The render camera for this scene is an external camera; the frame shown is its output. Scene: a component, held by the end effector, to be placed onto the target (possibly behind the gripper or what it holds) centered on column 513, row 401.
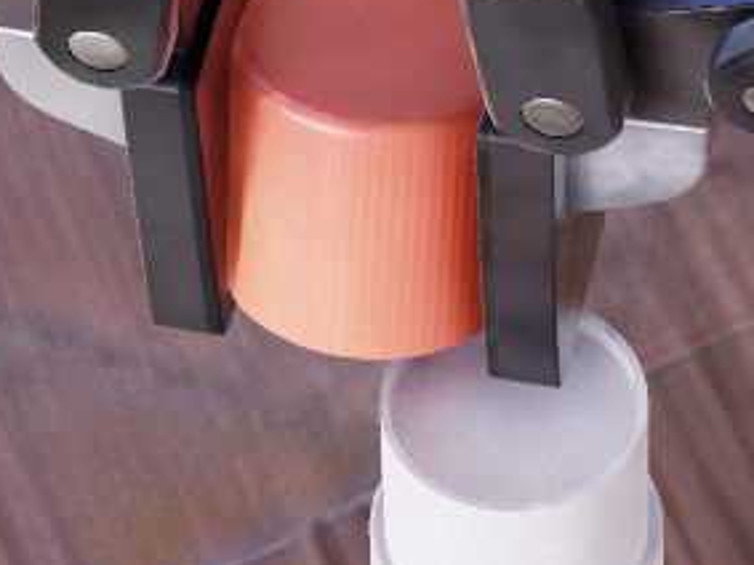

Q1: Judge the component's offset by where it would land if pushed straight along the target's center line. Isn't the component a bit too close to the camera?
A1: No
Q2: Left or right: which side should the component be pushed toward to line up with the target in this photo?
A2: right
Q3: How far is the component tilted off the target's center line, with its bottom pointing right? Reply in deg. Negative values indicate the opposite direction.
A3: -4
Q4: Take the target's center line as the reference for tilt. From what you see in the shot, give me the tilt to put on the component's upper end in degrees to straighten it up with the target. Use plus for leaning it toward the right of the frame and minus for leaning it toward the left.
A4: -4°
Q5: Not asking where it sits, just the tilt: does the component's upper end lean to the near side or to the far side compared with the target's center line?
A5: Far side
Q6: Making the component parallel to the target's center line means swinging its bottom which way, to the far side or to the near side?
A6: Far side
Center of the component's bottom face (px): x=371, y=265
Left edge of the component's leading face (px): x=221, y=262
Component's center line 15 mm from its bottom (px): x=378, y=131
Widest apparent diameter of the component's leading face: 301 px
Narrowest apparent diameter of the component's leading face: 187 px
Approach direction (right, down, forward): [0.05, 0.56, 0.83]
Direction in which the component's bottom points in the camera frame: [-0.02, 0.75, 0.66]
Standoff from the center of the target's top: 3.8 mm
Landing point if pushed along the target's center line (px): x=372, y=290
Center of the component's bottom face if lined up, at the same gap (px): x=513, y=376
